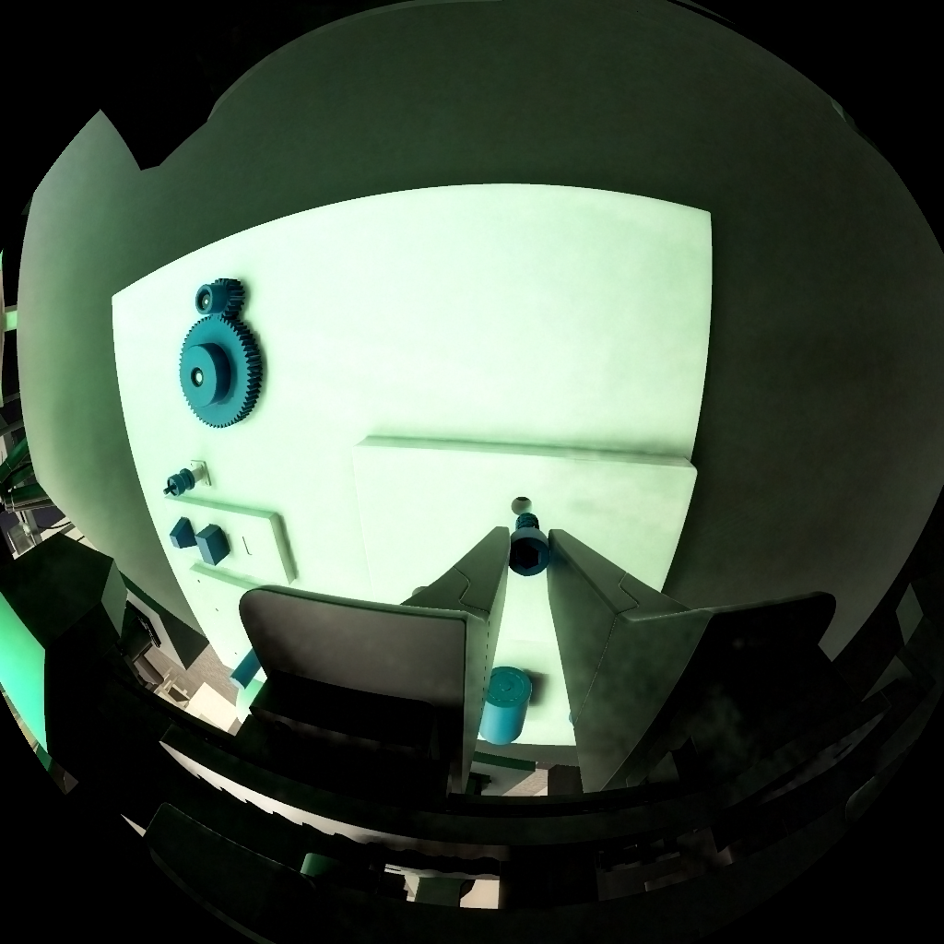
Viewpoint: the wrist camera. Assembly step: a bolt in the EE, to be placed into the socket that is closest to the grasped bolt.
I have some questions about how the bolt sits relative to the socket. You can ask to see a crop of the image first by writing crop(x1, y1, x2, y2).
crop(470, 460, 600, 590)
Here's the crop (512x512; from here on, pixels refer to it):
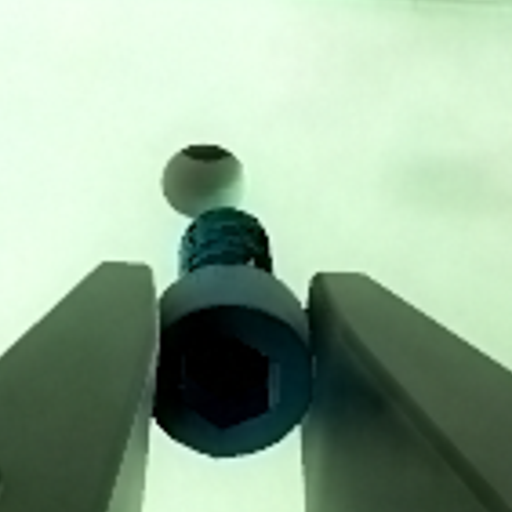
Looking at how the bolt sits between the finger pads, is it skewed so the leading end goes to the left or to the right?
right
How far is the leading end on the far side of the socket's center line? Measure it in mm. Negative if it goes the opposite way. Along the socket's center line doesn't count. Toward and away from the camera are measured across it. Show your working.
Leading end at [225, 247], socket at [204, 183]
Gap along the axis ≈ 21.2 mm
Pushed straight in, it lands at [227, 145]
Its miss has a component of 38.7 px nearer to the camera
Scale that way ≈ 8.46 px/mm
Offset = 38.7 / 8.46 = 4.6 mm
So: -4.6
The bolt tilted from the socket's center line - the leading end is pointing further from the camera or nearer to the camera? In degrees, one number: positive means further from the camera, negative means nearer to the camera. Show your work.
Leading end at [225, 247]
20 mm back along its center line: [224, 340]
If it were straight, that would be at [220, 373]
The difference has a component of 31.5 px nearer to the camera
At about 10.42 px/mm, that's 31.5 / 10.42 = 3.0 mm
Its back end leans asin(3.0 / 20) = 9° that way, so its leading end points further from the camera
So: 9
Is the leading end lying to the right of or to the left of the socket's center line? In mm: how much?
right, 2.3 mm
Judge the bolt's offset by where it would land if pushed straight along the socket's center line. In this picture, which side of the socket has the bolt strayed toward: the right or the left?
It has strayed toward the right.
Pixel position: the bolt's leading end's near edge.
[226, 204]
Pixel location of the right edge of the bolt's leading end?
[270, 248]
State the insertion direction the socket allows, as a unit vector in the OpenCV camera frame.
[0.15, -0.38, 0.91]
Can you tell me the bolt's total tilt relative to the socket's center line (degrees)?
9°
